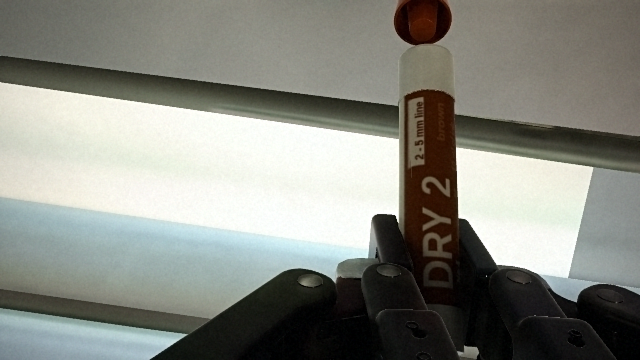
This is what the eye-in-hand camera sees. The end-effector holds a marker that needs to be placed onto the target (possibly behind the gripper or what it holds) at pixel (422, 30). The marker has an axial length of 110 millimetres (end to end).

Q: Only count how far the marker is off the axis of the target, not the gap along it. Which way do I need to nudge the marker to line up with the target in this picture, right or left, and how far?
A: Left, 0.7 mm

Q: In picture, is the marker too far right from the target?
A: Yes

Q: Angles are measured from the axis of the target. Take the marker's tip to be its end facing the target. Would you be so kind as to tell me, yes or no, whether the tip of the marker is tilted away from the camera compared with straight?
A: No

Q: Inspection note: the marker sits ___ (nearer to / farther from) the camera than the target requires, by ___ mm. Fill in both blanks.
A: Farther from, 6.8 mm

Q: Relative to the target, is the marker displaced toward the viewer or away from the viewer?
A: Away from the viewer
